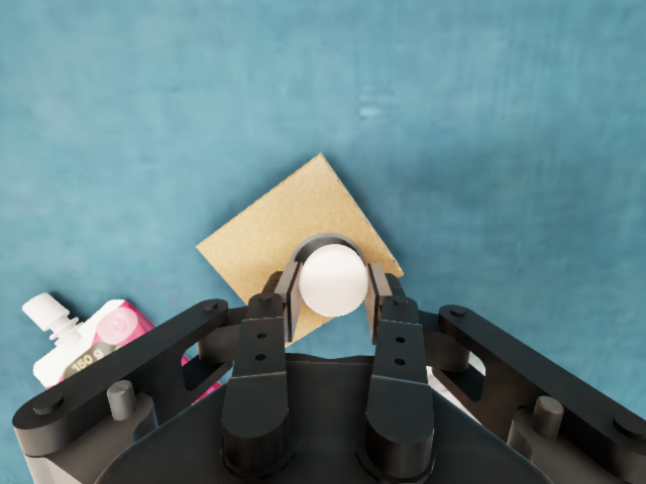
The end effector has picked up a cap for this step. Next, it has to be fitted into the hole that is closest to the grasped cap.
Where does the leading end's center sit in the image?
(333, 274)

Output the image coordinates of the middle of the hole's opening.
(327, 269)

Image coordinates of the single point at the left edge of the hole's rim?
(292, 269)

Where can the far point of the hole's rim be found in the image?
(327, 300)

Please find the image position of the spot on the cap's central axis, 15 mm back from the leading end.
(333, 281)

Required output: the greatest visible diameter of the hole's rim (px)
70 px

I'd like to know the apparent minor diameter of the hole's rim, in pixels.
64 px

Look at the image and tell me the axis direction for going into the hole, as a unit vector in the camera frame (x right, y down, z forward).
[0.02, -0.30, 0.95]

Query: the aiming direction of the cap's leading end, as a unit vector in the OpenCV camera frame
[0.03, -0.11, 0.99]

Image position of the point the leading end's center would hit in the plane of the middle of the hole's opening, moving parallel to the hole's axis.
(333, 270)

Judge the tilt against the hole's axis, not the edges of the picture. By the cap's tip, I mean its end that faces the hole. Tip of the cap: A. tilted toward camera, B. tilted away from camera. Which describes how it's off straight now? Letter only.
B

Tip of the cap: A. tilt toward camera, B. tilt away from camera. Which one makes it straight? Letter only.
A

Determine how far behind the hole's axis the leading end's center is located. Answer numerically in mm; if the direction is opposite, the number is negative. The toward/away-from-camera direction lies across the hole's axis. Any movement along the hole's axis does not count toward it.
0
